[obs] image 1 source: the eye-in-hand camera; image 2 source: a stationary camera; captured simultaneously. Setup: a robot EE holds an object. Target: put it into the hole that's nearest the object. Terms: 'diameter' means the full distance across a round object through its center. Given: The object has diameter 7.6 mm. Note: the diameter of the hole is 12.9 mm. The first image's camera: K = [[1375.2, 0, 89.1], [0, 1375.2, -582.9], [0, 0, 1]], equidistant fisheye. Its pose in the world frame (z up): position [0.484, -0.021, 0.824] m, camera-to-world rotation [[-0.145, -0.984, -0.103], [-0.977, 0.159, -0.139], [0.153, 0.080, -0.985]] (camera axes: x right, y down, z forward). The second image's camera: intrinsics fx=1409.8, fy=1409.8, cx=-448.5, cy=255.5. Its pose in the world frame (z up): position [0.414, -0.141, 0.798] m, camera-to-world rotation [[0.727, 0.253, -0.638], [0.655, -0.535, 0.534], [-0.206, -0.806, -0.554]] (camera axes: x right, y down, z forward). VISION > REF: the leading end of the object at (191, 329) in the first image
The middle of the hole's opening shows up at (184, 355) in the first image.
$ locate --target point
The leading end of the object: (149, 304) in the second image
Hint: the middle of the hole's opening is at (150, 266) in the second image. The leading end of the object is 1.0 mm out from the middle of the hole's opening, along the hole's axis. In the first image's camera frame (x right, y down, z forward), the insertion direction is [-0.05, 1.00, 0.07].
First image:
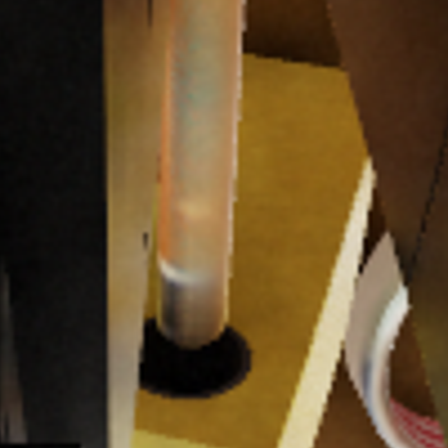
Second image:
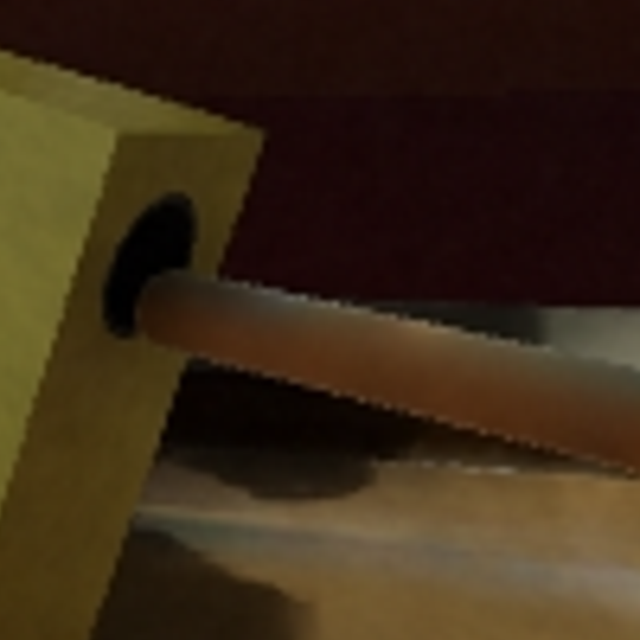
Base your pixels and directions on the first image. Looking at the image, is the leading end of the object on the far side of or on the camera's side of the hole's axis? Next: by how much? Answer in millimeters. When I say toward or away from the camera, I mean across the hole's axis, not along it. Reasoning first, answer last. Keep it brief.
The first image: leading end at (191, 329), hole at (184, 355)
The second image: leading end at (149, 304), hole at (150, 266)
Let g be the gap along the axis, d the offset away from the first image's camera, and s the offset to the right in the first image
s ≈ 0.4 mm
In the first image it looks 3.1 mm out along the axis: 0.73 g + 0.68 d = 3.1
In the second image it looks 3.3 mm across the axis (down is positive): 0.91 d + 0.42 s = 3.3
Solving: g = 1.0 mm, d = 3.4 mm
=> 3.4 mm to the far side
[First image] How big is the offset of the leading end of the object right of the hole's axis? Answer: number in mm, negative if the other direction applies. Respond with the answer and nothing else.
+0.4
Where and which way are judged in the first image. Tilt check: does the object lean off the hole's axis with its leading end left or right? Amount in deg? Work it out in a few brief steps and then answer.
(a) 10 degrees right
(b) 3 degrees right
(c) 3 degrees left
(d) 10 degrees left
Leading end at (191, 329)
30 mm back along its center line: (198, 142)
If it were straight, that would be at (215, 116)
The difference has a component of 14.3 px left
At about 10.07 px/mm, that's 14.3 / 10.07 = 1.4 mm
Its back end leans asin(1.4 / 30) = 3° that way, so its leading end points right
=> b
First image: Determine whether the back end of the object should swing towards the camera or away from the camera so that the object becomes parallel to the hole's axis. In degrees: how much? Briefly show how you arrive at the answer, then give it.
Leading end at (191, 329)
30 mm back along its center line: (198, 142)
If it were straight, that would be at (215, 116)
The difference has a component of 24.4 px towards the camera
At about 5.34 px/mm, that's 24.4 / 5.34 = 4.6 mm
Its back end leans asin(4.6 / 30) = 9° that way, so its leading end points away from the camera
=> 9 degrees away
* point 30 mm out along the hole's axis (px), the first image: (209, 142)
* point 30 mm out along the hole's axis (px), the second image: (486, 401)
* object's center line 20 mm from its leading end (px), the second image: (371, 357)
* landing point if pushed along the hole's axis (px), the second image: (140, 300)
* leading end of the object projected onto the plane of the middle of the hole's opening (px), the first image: (190, 335)
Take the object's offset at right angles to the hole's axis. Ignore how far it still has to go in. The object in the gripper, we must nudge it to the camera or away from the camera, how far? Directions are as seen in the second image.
To the camera, 1.2 mm.
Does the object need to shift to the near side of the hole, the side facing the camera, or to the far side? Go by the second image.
near
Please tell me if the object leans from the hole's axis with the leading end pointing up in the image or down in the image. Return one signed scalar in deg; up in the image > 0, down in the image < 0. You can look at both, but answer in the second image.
-9
